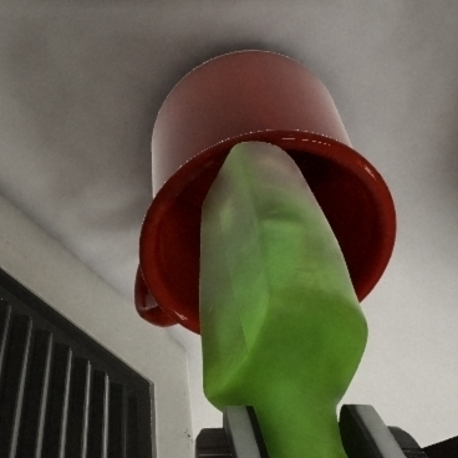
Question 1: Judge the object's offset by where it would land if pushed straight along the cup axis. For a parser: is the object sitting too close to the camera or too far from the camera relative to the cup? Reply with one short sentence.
It is too close to the camera.
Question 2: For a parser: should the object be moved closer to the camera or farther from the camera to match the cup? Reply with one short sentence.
It should be moved farther from the camera.
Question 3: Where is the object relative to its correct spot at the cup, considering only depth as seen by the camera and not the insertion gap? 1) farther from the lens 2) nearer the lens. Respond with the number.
2
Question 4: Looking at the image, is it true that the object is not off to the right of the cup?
Yes
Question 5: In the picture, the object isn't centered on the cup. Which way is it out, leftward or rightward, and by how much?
Leftward, 1.6 mm
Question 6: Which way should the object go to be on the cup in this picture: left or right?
right
